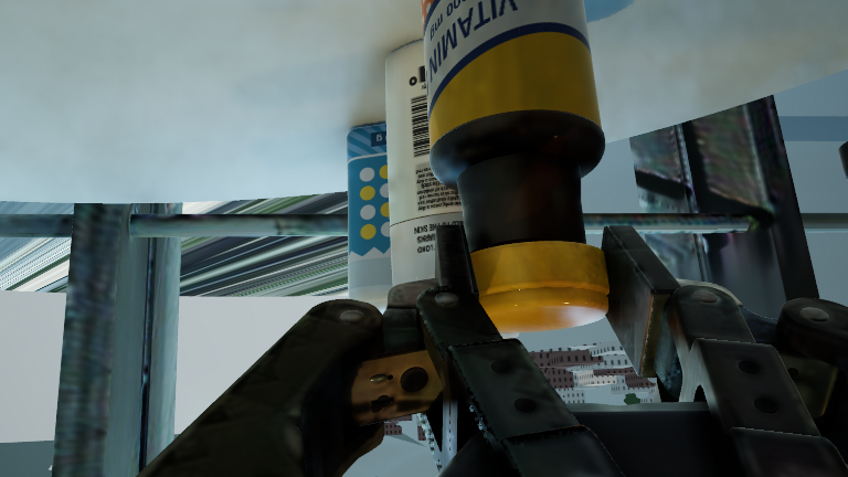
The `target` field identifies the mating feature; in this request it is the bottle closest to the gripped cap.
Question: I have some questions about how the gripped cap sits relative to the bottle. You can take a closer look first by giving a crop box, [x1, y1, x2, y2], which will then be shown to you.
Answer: [380, 140, 650, 410]
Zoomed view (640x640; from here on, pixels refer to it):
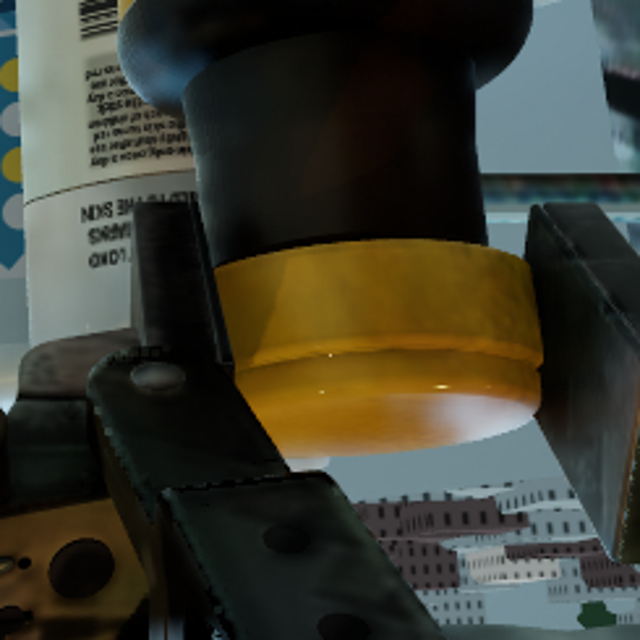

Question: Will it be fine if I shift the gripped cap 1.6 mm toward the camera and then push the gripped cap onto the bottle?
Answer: Not yet. Tilt the gripped cap's rear end 2° away from the camera, pivoting on its leading end. Then make that move, and guide it straight on.

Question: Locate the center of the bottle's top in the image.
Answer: [345, 270]

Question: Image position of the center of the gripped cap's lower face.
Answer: [349, 293]

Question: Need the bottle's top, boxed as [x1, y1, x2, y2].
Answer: [203, 231, 490, 303]

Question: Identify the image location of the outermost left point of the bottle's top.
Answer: [203, 283]

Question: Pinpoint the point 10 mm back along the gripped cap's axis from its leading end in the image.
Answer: [357, 381]

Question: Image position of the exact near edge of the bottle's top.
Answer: [342, 234]

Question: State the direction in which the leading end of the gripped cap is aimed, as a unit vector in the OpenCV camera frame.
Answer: [-0.04, -0.95, 0.30]

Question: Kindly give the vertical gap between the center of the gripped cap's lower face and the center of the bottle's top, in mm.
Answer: 2.3

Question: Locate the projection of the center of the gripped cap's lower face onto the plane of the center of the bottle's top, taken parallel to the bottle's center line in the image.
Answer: [347, 273]

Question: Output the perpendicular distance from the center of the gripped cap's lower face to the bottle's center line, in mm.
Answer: 1.7
